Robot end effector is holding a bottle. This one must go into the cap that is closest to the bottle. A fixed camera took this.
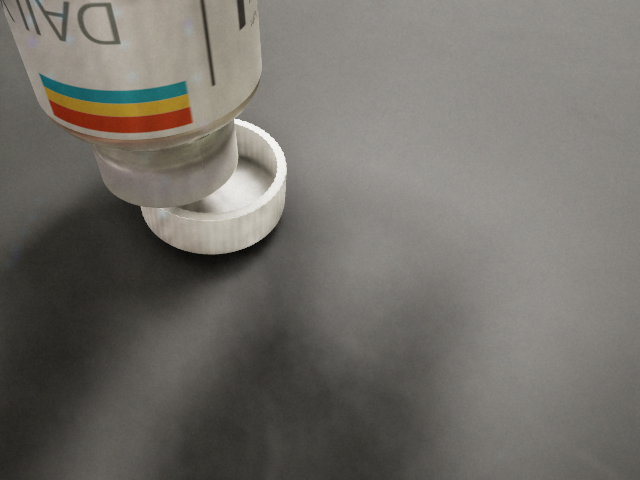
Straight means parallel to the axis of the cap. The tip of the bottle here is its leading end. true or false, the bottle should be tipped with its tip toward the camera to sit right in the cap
false
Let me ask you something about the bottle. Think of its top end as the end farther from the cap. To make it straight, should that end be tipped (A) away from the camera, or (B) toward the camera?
B
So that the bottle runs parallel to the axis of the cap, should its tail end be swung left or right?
right
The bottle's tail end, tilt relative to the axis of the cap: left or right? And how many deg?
left, 4 degrees
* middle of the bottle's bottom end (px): (170, 160)
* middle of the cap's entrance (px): (211, 164)
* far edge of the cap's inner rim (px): (206, 120)
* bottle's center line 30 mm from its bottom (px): (148, 57)
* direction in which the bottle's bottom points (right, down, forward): [-0.01, 0.67, 0.74]
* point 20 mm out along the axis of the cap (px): (207, 103)
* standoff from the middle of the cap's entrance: 3.2 mm
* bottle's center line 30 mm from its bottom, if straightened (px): (157, 61)
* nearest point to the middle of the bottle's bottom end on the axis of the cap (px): (211, 155)
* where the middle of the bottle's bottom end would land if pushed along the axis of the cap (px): (171, 168)
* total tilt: 5 degrees
